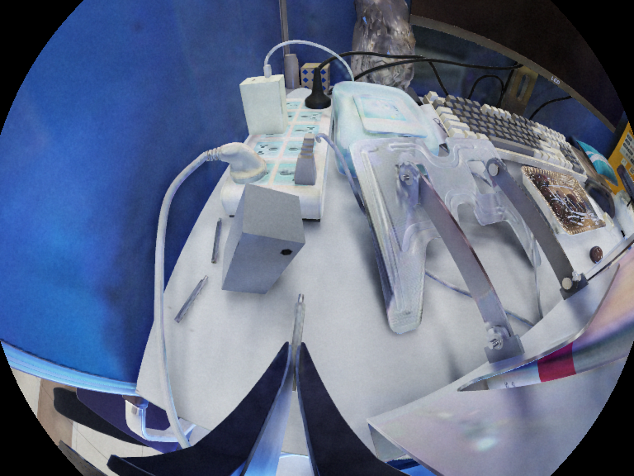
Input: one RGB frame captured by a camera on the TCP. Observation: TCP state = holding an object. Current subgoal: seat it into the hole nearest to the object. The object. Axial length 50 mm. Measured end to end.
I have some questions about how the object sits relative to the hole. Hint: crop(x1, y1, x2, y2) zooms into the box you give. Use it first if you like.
crop(240, 200, 390, 350)
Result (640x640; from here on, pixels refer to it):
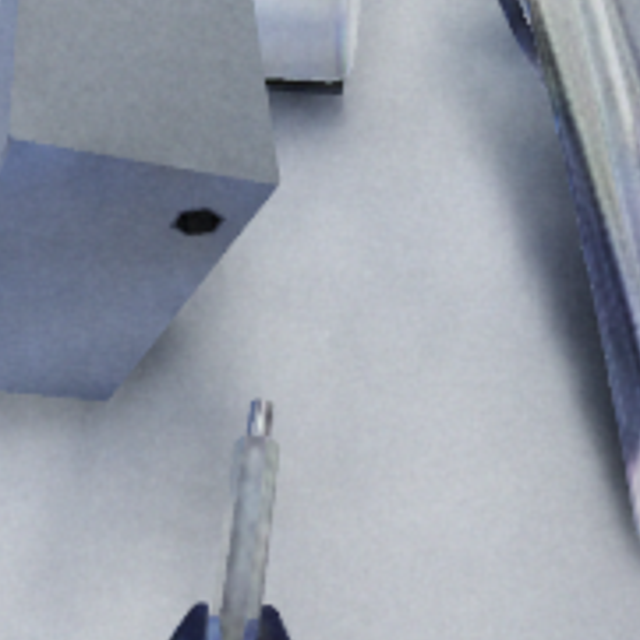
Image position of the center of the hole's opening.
(197, 222)
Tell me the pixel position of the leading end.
(262, 404)
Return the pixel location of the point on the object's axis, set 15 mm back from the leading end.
(248, 516)
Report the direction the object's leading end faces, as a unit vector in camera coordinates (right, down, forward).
[0.08, -0.73, 0.68]
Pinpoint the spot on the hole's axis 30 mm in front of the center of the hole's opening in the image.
(220, 440)
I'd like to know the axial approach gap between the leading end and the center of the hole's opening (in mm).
24.2
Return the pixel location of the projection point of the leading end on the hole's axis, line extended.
(215, 394)
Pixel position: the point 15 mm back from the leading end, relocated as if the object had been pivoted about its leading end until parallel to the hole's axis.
(278, 520)
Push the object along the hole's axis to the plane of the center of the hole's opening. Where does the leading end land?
(241, 238)
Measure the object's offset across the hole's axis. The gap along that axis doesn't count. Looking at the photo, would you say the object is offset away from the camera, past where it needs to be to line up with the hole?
Yes
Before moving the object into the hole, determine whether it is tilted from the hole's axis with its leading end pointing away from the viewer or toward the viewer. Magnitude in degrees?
7° away
